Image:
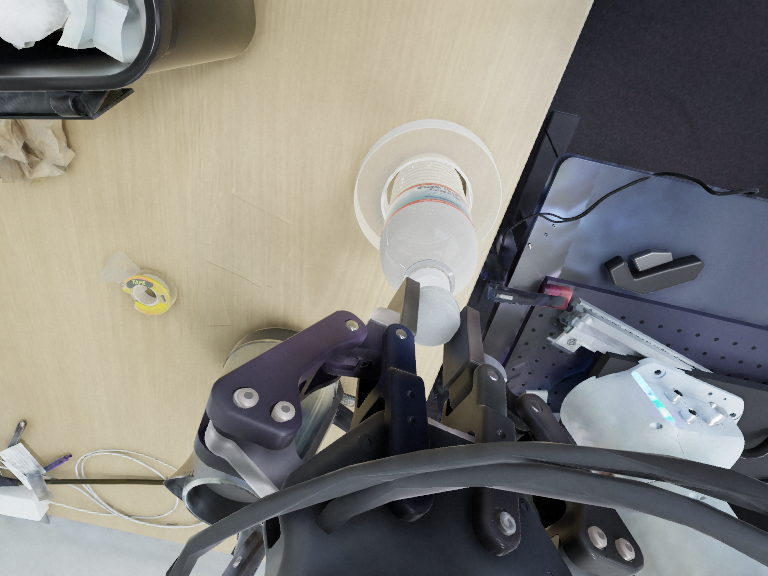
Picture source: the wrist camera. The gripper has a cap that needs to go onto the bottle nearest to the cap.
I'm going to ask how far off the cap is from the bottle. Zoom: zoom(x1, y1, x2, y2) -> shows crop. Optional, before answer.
zoom(370, 240, 490, 360)
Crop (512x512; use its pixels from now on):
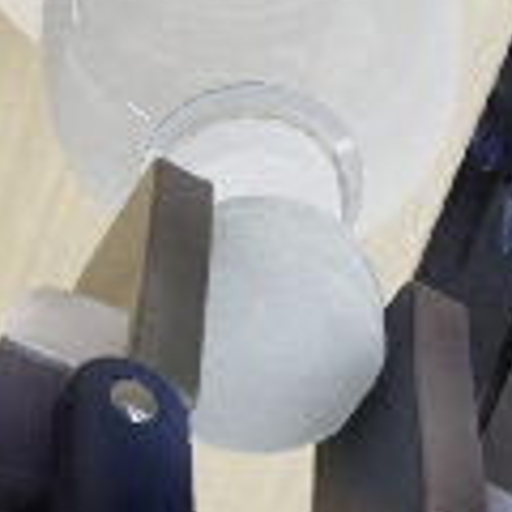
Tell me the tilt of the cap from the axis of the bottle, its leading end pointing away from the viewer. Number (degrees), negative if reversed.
3.0
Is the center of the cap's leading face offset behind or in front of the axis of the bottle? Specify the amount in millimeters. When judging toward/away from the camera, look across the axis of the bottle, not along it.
In front, 2.1 mm
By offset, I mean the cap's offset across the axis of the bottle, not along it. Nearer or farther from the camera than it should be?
nearer
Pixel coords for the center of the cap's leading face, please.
(256, 303)
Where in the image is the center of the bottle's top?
(252, 230)
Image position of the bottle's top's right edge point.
(343, 228)
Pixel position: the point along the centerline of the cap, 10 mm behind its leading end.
(259, 350)
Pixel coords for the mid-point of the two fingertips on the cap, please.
(263, 297)
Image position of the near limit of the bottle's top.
(250, 151)
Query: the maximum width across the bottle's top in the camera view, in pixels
179 px
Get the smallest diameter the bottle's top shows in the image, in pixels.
151 px
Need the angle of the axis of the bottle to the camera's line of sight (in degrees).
31.5°
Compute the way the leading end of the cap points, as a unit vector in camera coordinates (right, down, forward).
[0.07, -0.46, 0.88]
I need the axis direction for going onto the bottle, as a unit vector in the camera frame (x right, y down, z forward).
[0.09, -0.51, 0.86]
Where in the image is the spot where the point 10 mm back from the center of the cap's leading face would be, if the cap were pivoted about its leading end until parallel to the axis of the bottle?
(257, 354)
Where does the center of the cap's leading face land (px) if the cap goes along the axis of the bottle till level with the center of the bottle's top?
(254, 215)
